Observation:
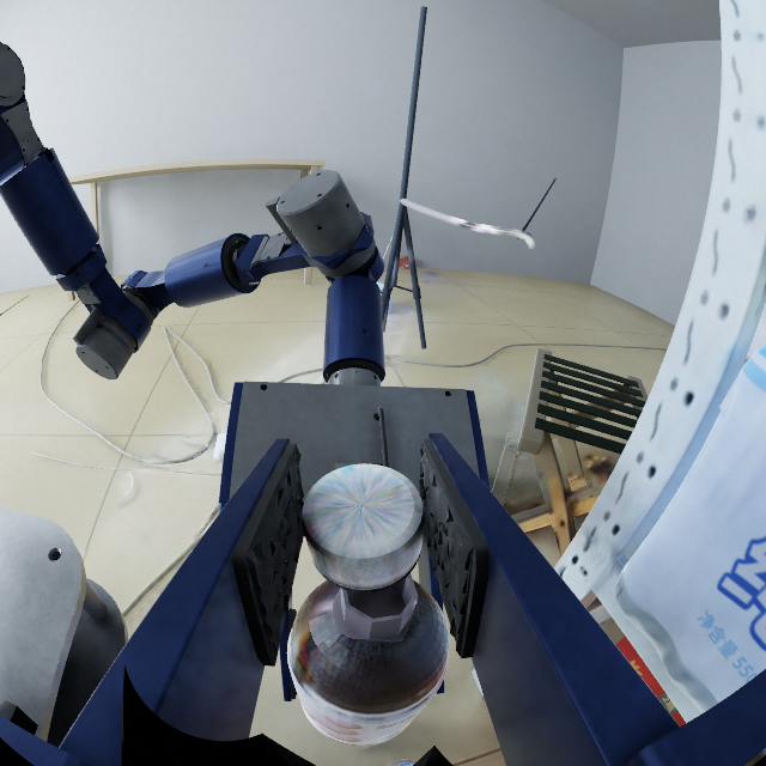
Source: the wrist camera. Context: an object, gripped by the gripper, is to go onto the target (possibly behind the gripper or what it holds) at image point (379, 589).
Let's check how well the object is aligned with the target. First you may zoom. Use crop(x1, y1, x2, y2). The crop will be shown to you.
crop(280, 470, 480, 670)
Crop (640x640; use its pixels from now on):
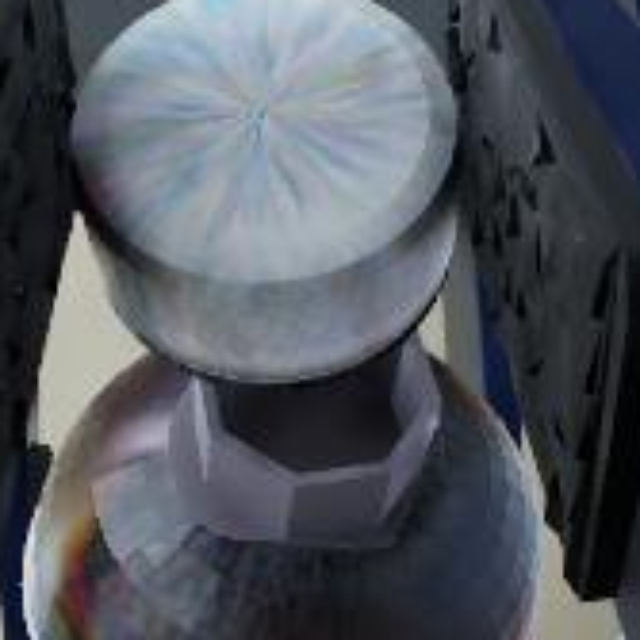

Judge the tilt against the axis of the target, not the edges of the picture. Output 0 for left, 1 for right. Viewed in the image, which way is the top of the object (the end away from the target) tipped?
0

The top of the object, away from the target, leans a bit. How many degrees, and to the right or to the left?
6° to the left

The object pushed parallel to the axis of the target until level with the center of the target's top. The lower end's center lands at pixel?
[256, 383]

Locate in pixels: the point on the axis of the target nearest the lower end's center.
[344, 229]

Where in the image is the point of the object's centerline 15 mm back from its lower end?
[263, 135]

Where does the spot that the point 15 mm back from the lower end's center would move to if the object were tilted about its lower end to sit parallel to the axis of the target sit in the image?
[285, 121]

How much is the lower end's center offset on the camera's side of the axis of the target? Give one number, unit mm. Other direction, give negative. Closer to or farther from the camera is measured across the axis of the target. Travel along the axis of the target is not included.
1

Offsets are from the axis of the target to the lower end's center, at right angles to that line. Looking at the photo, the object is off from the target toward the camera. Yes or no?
Yes

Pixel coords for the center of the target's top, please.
[317, 380]

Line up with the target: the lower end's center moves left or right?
Right

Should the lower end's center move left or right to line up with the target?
Right

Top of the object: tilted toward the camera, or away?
Toward

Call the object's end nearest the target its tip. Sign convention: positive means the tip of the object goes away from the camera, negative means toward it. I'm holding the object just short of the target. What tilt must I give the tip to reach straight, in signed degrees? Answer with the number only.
-7
